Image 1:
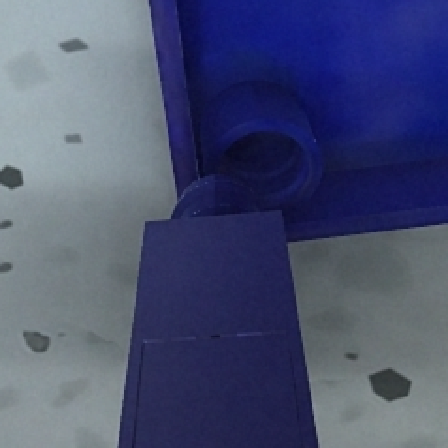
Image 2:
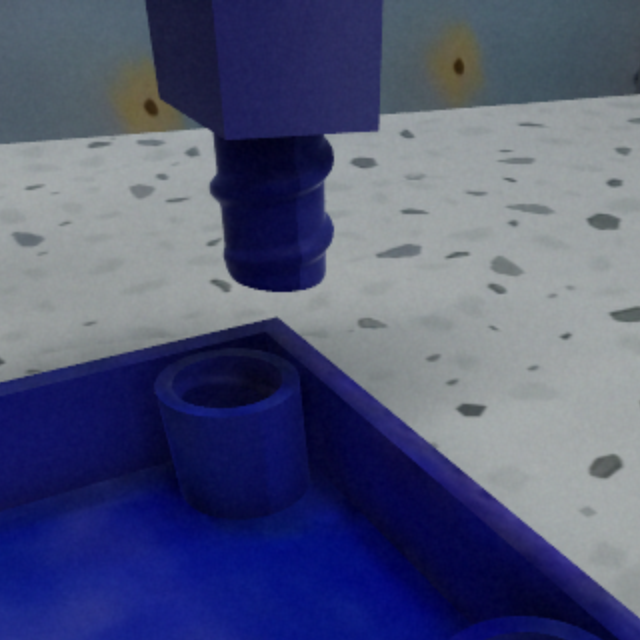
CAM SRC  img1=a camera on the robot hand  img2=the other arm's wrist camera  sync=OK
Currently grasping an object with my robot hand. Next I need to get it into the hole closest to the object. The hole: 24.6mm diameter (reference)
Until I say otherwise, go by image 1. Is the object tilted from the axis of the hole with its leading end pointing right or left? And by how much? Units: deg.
3° right
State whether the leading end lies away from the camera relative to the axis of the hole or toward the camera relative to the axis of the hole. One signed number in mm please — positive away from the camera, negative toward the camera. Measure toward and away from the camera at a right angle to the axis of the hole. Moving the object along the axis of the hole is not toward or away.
-3.7
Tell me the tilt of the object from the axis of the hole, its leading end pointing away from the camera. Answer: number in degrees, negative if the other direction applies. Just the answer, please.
+1
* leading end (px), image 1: [218, 208]
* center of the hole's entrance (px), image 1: [263, 170]
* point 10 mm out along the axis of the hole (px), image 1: [268, 190]
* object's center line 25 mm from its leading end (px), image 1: [220, 270]
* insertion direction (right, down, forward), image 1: [-0.03, -0.40, 0.91]
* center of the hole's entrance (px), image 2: [227, 380]
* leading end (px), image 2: [276, 274]
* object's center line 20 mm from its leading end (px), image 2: [269, 152]
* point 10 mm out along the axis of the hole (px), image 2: [219, 333]
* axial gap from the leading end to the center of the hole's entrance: 19.7 mm
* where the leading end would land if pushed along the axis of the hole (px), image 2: [287, 371]
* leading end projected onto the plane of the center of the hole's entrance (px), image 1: [213, 168]
